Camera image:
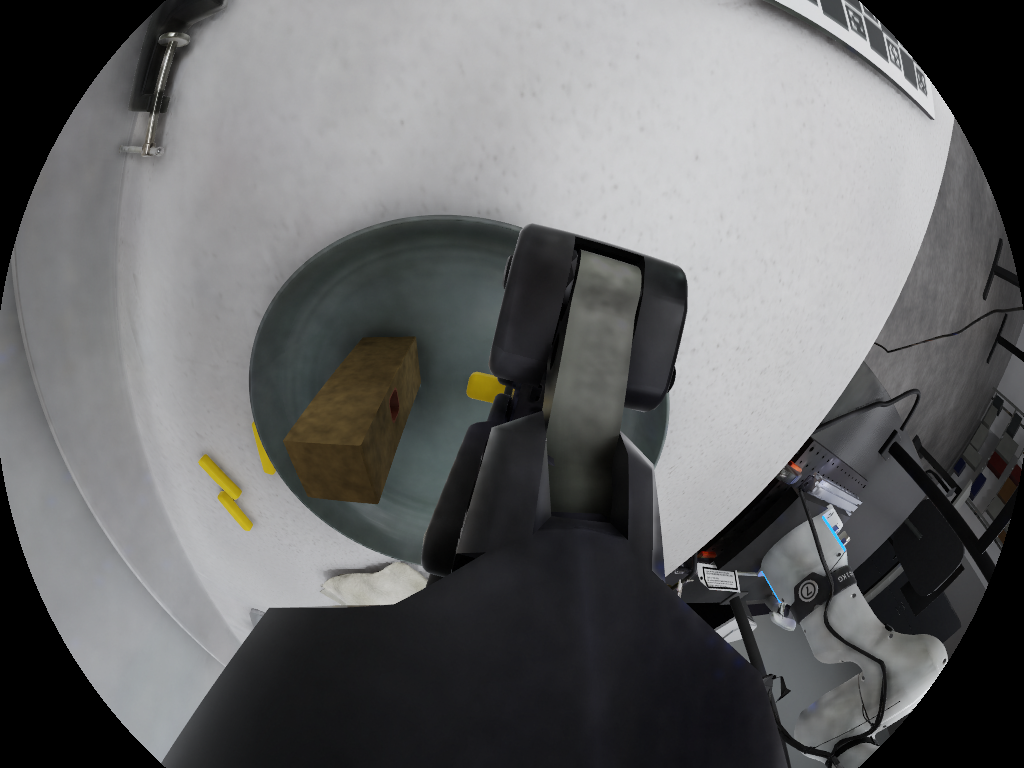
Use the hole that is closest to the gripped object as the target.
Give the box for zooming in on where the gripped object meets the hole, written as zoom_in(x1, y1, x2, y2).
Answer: zoom_in(370, 290, 530, 450)
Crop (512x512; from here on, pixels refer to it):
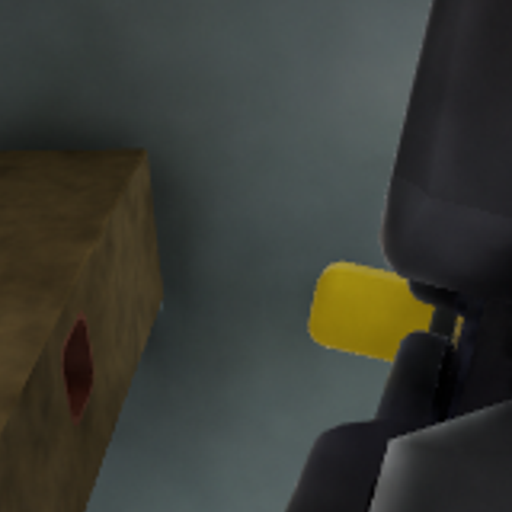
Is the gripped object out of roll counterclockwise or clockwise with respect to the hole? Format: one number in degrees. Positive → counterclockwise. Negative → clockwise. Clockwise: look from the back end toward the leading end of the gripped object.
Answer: -19
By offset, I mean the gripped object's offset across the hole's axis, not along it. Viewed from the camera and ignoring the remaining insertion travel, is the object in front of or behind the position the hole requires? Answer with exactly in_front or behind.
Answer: behind
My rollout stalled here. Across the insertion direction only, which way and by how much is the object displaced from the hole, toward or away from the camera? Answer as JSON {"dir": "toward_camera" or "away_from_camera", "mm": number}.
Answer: {"dir": "away_from_camera", "mm": 3}
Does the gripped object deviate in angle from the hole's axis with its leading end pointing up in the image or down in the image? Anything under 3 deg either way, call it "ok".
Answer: up
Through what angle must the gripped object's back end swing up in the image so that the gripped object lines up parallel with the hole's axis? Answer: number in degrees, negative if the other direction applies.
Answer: 13
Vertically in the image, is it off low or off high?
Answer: High
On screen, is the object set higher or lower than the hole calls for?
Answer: higher
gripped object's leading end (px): (315, 299)
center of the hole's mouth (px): (78, 368)
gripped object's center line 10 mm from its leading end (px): (385, 315)
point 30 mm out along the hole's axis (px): (292, 370)
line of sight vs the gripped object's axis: 85 deg
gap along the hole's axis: 33 mm
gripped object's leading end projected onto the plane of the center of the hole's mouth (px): (85, 298)
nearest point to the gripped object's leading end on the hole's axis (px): (312, 370)
